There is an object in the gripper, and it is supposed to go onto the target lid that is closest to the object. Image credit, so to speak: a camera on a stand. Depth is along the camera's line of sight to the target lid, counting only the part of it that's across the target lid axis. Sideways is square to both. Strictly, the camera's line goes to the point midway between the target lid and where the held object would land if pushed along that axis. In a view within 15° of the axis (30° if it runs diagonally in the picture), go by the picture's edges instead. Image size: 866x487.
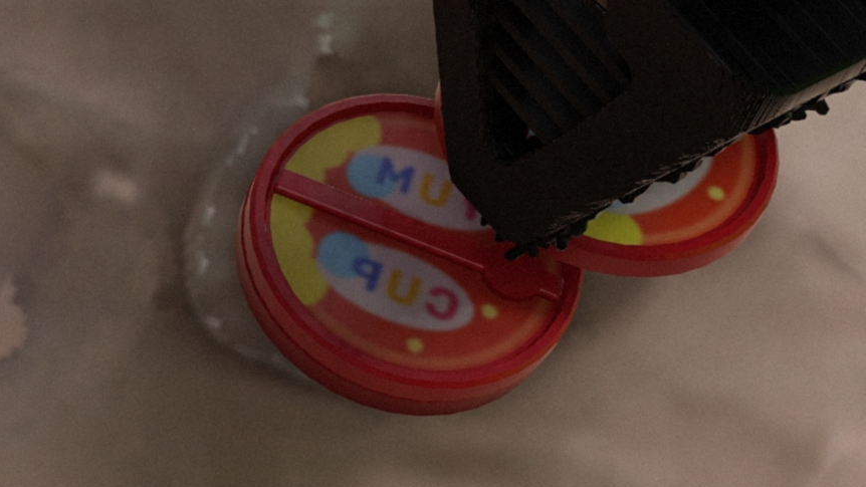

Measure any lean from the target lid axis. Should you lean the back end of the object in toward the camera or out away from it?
toward

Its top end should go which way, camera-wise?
Toward the camera.

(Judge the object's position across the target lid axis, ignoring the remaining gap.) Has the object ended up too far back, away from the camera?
Yes

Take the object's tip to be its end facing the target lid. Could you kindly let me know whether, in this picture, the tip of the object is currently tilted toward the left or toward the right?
The tip is tilted toward the right.

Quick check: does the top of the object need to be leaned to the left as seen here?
No.

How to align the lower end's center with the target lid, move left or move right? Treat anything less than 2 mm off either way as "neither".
Left

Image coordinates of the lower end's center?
[603, 136]

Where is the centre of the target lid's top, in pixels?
[420, 232]

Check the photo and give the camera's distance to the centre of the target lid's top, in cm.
28.5 cm

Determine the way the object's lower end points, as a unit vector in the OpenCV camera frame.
[-0.20, 0.58, 0.79]

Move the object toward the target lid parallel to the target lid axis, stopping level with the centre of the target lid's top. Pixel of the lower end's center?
[571, 187]

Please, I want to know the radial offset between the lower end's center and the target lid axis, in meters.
0.0264
